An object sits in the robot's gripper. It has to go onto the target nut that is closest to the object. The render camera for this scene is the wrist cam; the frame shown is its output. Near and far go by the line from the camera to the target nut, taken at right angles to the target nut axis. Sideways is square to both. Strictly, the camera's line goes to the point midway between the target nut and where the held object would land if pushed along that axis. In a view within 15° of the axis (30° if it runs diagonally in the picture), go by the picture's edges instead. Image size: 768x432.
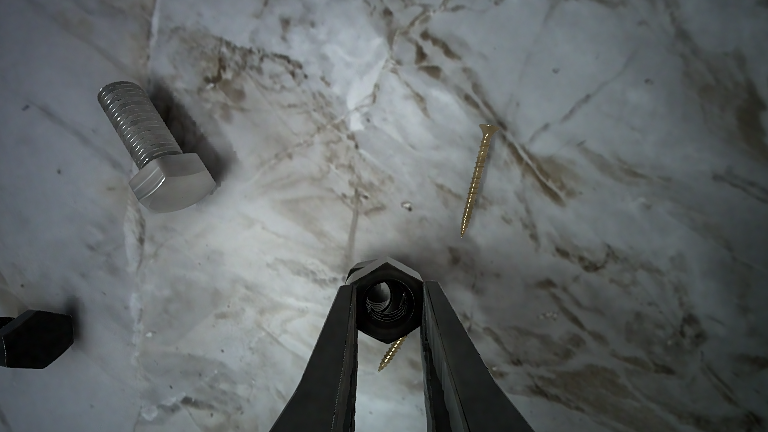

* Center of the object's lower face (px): (386, 292)
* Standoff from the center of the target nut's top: 10 mm

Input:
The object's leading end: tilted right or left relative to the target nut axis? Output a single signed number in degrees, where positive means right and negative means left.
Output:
-9

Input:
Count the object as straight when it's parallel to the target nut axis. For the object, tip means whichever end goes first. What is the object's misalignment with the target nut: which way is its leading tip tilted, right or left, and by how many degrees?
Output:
Left, 9 degrees
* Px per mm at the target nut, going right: 2.9
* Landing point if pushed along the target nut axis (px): (390, 283)

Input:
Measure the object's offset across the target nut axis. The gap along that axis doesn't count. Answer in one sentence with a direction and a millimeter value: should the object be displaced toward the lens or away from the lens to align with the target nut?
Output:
It should be displaced 7 mm away from the lens.

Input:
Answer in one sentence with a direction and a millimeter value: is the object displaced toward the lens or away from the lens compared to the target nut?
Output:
It is displaced 7 mm toward the lens.
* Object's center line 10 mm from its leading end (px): (387, 302)
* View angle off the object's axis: 17°
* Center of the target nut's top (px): (371, 295)
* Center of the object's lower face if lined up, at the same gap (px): (365, 305)
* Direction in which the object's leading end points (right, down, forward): [-0.02, -0.08, 1.00]
